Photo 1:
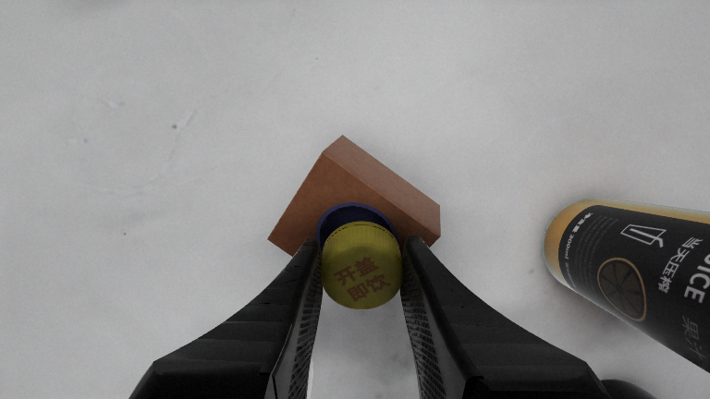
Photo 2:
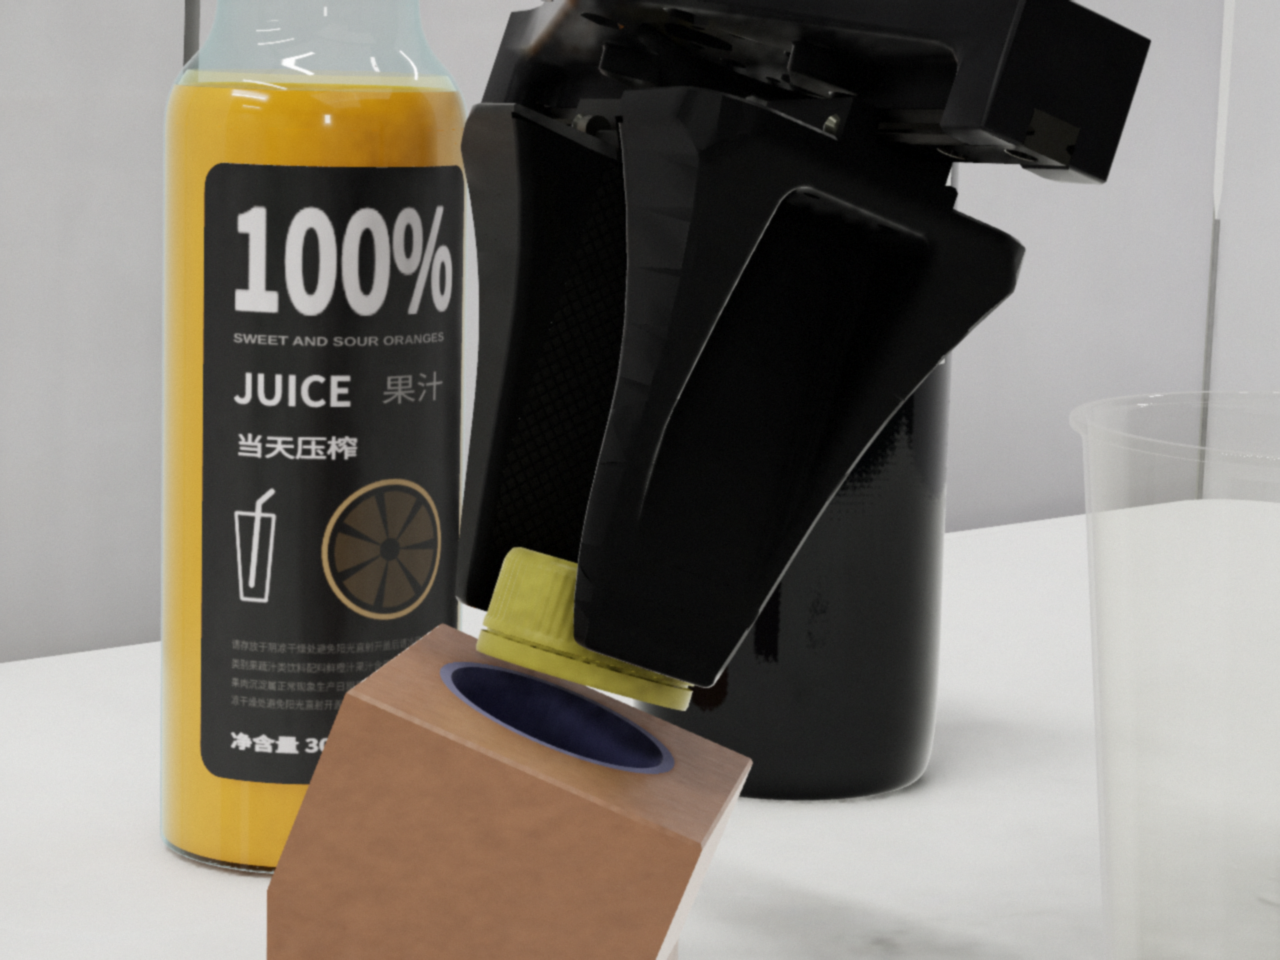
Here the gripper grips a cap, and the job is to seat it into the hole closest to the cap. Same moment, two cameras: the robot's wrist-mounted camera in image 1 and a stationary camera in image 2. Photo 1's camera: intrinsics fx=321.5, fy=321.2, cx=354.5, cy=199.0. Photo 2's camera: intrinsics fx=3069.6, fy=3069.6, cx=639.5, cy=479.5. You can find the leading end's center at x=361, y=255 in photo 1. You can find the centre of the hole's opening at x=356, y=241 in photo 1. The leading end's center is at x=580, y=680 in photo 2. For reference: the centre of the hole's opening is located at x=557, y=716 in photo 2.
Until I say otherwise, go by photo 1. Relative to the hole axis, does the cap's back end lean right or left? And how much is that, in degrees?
Right, 12.0 degrees

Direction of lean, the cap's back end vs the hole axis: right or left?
Right

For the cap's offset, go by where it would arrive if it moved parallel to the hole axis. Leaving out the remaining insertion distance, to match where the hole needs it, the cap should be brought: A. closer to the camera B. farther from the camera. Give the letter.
A

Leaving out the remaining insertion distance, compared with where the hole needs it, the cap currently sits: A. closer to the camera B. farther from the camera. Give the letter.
B
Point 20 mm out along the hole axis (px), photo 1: x=343, y=270
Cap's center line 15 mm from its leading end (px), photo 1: x=361, y=278
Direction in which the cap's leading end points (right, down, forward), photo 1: [0.00, -0.40, 0.92]
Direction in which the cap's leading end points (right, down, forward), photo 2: [-0.28, 0.96, -0.03]
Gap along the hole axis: 5 mm
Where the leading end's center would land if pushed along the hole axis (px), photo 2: x=567, y=712
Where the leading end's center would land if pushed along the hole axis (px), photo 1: x=363, y=248

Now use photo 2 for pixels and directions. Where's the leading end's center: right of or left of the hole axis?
Right

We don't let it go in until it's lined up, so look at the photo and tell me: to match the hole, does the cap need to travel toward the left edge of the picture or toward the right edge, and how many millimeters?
Toward the left edge, 1 mm
